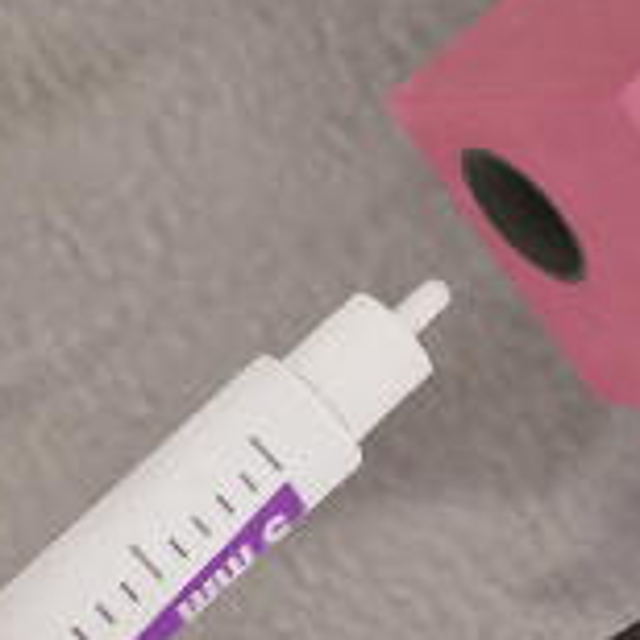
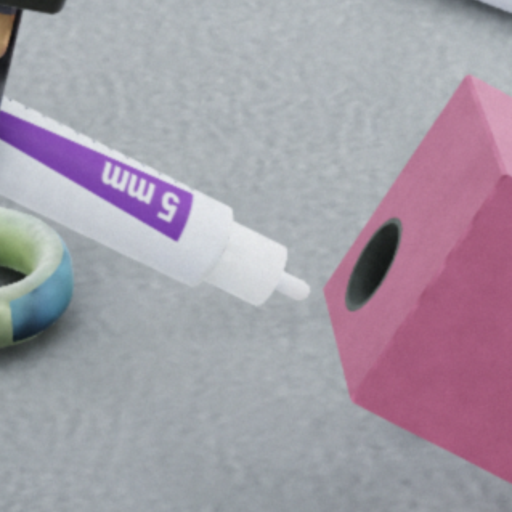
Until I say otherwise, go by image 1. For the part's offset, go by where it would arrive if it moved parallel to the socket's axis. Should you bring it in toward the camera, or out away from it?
In toward the camera
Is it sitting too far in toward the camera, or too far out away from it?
Too far out away from it
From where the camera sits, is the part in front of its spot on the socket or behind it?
behind
